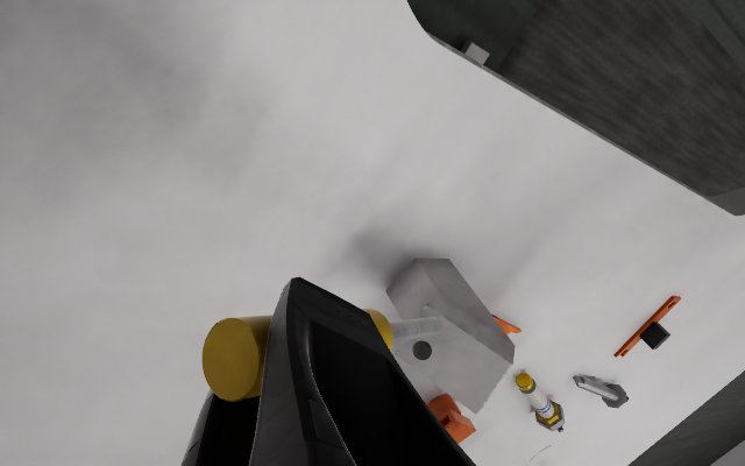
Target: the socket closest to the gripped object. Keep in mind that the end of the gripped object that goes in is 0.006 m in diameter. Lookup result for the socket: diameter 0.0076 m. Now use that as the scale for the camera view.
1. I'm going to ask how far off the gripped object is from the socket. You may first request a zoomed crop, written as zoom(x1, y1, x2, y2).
zoom(370, 230, 510, 370)
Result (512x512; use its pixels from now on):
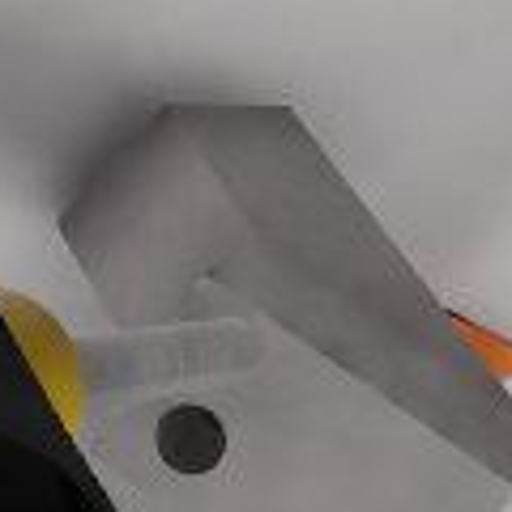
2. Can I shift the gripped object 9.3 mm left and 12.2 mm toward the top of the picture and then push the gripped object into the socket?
Not yet. That move goes the wrong way. Tilt the gripped object's back end 13° right and 5° toward the bottom of the picture, pivoting on its leading end. Move the gripped object 9.3 mm left and 12.2 mm toward the bottom of the picture. Then push it straight in.
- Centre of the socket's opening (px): (190, 439)
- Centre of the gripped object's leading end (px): (260, 345)
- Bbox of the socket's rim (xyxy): [155, 403, 225, 475]
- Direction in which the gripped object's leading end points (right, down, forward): [0.50, 0.10, 0.86]
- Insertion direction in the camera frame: [0.30, 0.02, 0.95]
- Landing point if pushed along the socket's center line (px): (278, 327)
